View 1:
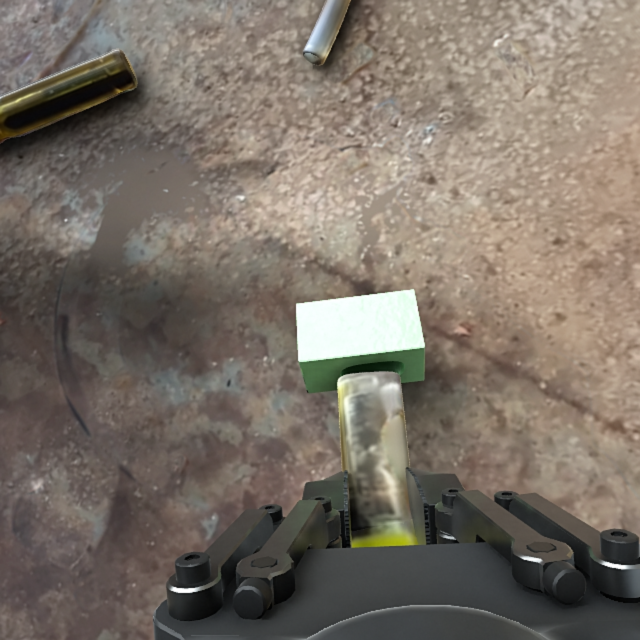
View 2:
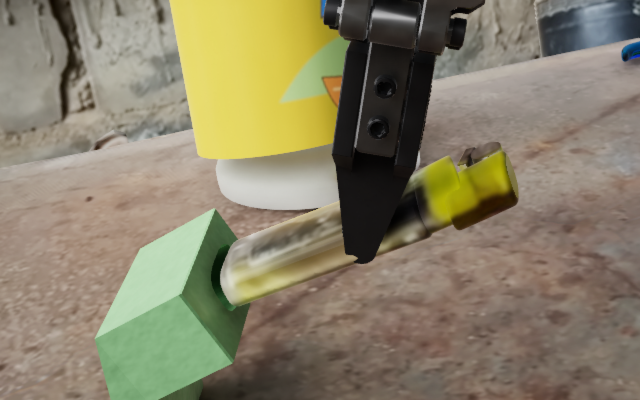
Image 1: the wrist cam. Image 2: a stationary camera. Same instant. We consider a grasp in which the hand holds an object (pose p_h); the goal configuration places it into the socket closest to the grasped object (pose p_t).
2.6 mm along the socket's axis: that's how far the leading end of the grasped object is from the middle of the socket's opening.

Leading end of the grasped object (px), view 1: [367, 377]
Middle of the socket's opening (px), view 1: [372, 371]
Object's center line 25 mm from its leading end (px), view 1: [373, 438]
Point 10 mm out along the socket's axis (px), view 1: [375, 393]
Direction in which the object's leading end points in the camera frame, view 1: [-0.05, -0.85, 0.52]
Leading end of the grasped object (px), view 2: [232, 274]
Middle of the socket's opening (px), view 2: [228, 276]
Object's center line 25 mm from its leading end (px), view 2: [312, 243]
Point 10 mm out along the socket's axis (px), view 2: [257, 261]
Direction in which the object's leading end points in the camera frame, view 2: [-0.88, 0.35, 0.30]
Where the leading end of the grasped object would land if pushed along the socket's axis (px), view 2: [225, 278]
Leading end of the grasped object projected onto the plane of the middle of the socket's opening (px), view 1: [367, 371]
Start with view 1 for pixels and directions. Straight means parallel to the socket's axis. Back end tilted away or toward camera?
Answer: away
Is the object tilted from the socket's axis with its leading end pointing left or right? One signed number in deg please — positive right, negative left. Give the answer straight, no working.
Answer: 1
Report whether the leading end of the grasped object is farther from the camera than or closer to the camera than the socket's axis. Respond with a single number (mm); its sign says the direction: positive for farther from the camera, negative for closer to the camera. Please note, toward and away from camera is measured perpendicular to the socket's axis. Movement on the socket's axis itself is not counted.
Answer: -1
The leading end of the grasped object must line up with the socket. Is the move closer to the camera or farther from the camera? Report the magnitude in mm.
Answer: 1 mm farther
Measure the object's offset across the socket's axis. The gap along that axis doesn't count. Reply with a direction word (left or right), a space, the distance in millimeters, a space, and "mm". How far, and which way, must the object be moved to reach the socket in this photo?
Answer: right 2 mm
